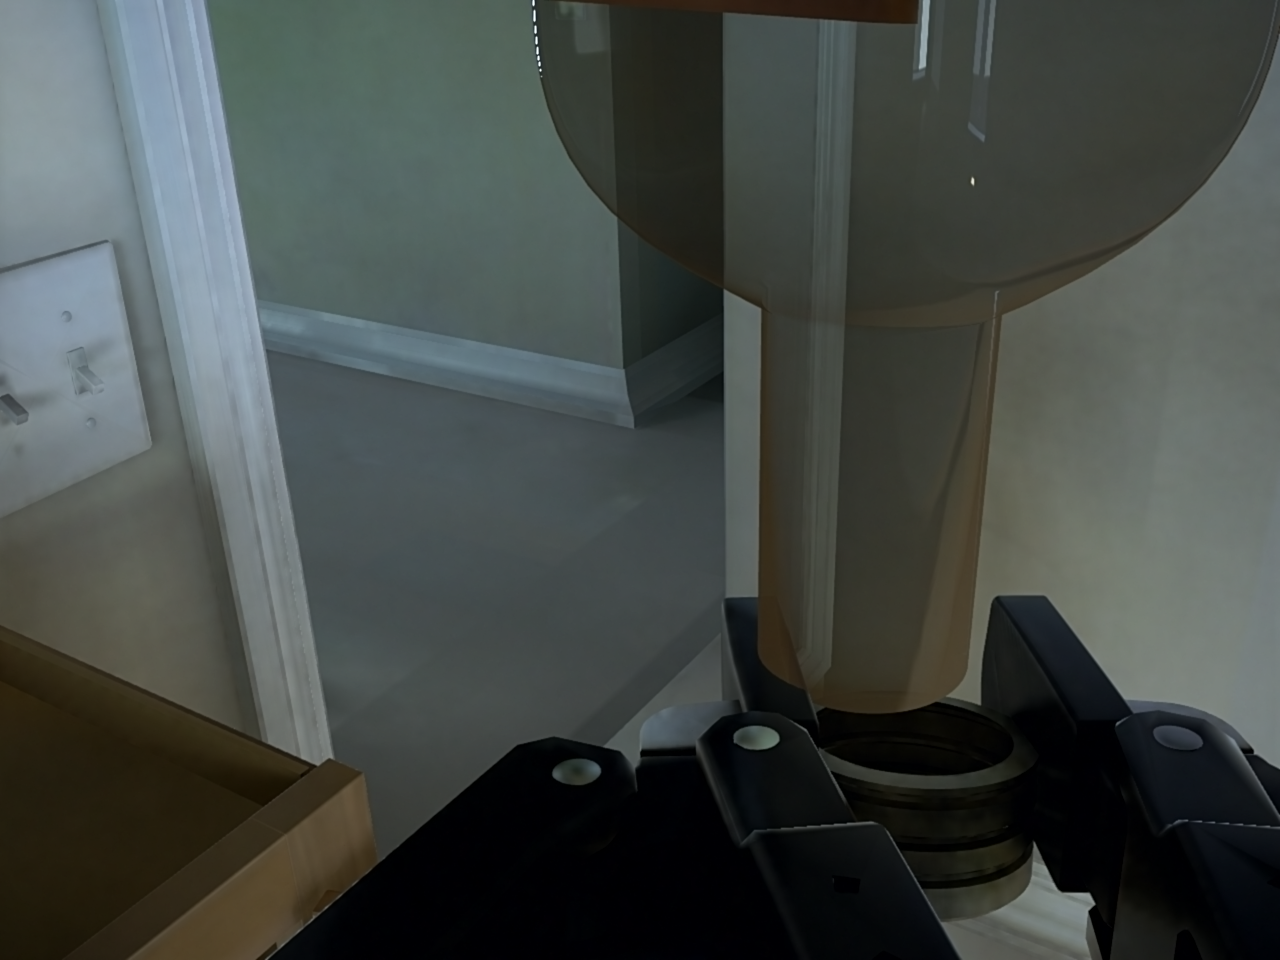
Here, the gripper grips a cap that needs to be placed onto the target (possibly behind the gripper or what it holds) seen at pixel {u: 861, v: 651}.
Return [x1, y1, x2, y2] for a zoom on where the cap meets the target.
[680, 420, 1220, 960]
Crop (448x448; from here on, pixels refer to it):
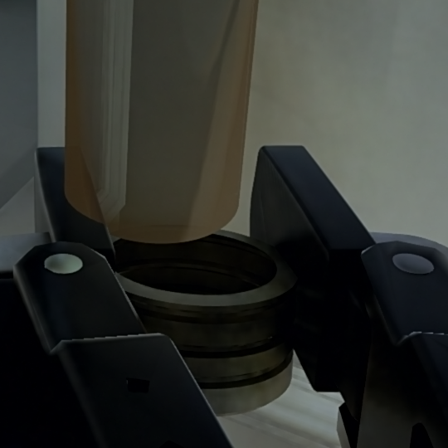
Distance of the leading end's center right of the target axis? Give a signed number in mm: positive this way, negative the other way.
6.2
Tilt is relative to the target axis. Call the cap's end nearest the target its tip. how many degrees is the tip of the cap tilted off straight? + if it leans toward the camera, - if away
-14.8°
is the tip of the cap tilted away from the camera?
yes
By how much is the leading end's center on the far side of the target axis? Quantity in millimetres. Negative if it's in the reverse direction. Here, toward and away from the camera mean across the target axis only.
-0.5
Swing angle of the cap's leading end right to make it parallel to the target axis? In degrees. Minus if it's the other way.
1.2
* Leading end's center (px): (189,259)
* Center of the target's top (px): (150,192)
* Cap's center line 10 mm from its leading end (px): (186,323)
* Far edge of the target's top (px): (154,148)
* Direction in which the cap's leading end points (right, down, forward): [0.00, -0.98, -0.19]
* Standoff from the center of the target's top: 10.9 mm
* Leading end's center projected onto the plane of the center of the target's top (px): (194,197)
